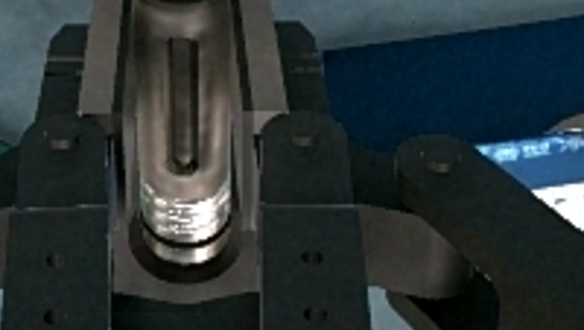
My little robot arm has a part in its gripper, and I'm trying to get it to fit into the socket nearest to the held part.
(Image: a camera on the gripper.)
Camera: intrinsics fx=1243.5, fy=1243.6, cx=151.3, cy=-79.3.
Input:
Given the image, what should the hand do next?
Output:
Swing the part's rear end 3° closer to the camera, pivoting on its leading end. Then push it straight in.
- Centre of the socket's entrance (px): (186, 233)
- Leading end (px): (186, 232)
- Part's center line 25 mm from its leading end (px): (184, 147)
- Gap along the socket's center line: 1.1 mm
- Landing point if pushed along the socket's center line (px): (186, 235)
